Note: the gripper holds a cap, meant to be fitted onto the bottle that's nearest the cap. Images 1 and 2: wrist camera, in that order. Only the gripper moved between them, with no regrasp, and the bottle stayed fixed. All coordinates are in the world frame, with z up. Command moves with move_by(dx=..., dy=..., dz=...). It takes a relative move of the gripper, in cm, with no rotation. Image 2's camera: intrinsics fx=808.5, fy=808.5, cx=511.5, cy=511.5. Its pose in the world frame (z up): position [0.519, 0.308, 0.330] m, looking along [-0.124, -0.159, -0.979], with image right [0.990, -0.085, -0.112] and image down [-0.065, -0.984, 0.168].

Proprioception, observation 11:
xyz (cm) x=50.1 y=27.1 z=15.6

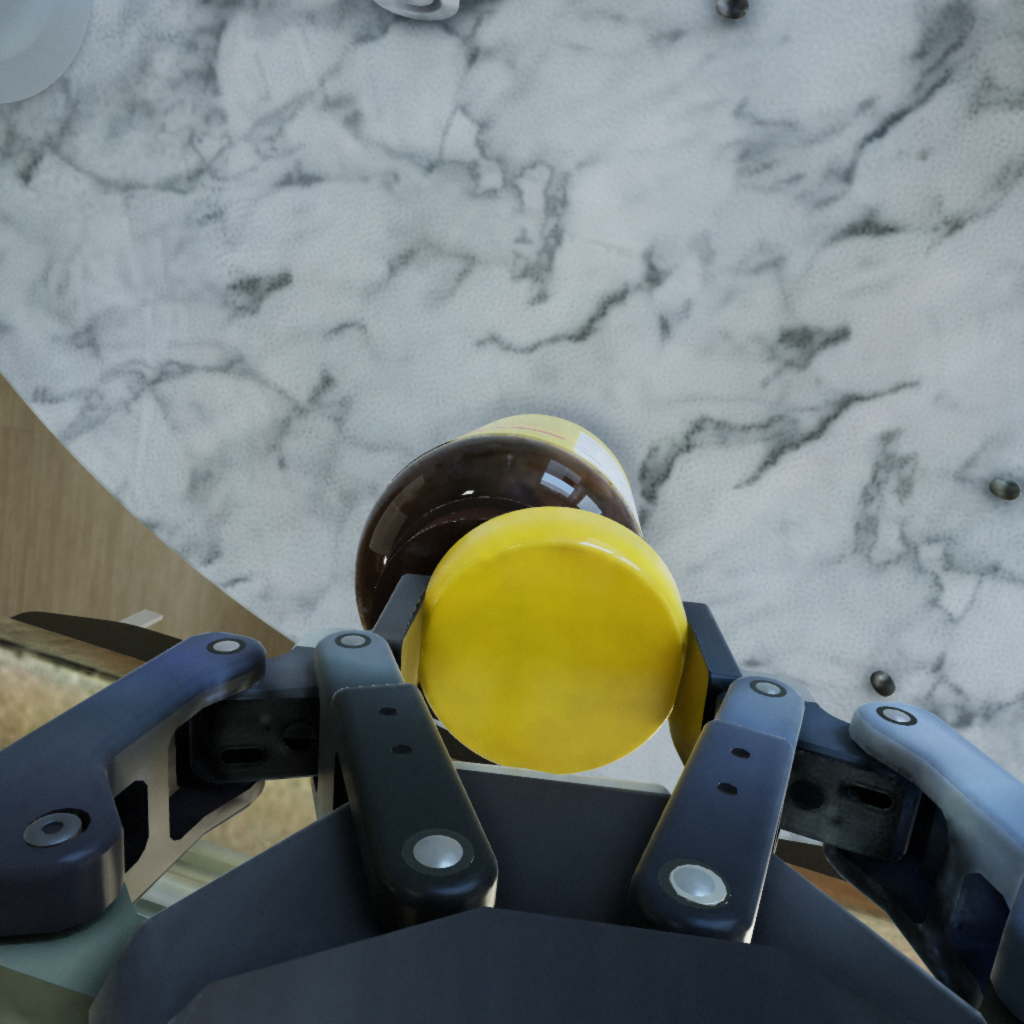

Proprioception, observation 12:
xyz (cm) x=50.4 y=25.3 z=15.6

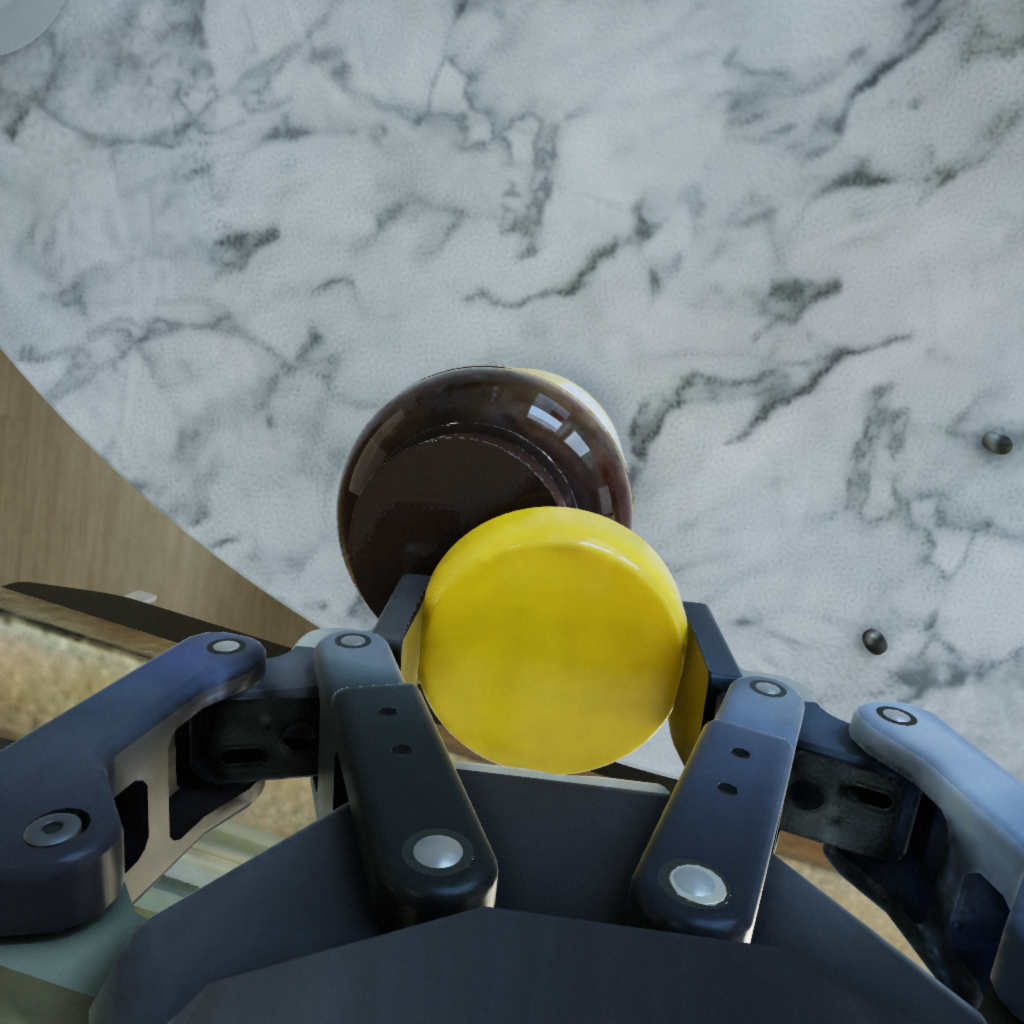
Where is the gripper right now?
x=50.4 y=25.3 z=15.6
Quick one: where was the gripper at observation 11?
x=50.1 y=27.1 z=15.6
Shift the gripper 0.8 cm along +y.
move_by(dx=0.0, dy=0.8, dz=0.0)
